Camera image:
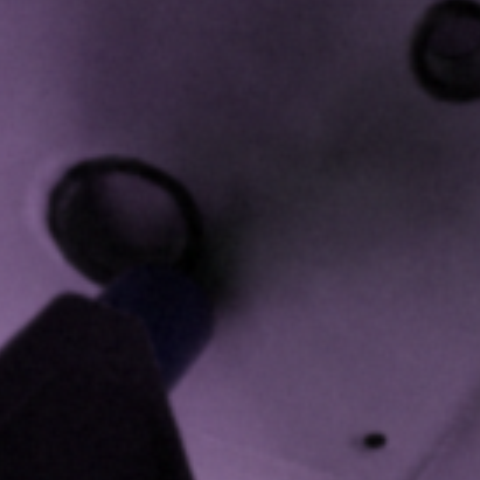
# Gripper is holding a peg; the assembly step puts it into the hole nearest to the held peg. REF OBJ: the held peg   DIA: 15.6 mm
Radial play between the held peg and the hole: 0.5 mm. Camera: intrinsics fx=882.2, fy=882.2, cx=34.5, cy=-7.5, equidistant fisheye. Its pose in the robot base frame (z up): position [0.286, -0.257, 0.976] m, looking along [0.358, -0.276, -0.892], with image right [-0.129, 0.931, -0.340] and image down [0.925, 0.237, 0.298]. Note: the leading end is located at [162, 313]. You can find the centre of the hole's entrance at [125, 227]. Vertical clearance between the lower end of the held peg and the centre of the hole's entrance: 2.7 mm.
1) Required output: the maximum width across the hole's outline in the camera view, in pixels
125
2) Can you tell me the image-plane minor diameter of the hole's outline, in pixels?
102
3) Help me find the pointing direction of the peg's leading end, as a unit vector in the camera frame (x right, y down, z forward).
[0.50, -0.09, 0.86]
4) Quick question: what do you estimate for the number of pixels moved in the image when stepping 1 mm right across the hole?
7.4
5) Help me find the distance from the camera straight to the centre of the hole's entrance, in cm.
11.9 cm
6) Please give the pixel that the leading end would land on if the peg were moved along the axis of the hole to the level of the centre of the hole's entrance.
[166, 302]
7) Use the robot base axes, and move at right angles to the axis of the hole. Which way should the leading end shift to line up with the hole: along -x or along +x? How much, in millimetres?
10.2 mm -x
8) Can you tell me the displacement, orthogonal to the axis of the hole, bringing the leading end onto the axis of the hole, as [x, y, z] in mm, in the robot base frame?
[-10.2, -8.1, 0.0]
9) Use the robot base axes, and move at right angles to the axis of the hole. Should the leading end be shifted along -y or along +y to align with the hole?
-y
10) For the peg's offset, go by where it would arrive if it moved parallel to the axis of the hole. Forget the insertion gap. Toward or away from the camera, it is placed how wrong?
Too far away from the camera
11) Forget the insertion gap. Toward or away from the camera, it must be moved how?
Toward the camera
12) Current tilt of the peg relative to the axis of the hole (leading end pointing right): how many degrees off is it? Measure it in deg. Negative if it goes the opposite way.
+13
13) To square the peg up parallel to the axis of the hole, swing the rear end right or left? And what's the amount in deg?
13° right
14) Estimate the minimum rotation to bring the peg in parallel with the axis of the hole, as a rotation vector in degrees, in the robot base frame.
[-12, 9, 0]
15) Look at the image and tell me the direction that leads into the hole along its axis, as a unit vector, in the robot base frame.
[0.00, 0.00, -1.00]
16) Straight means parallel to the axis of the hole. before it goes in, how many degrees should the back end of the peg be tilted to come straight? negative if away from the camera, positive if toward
-8°
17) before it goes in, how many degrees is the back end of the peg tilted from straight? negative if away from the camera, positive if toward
+8°
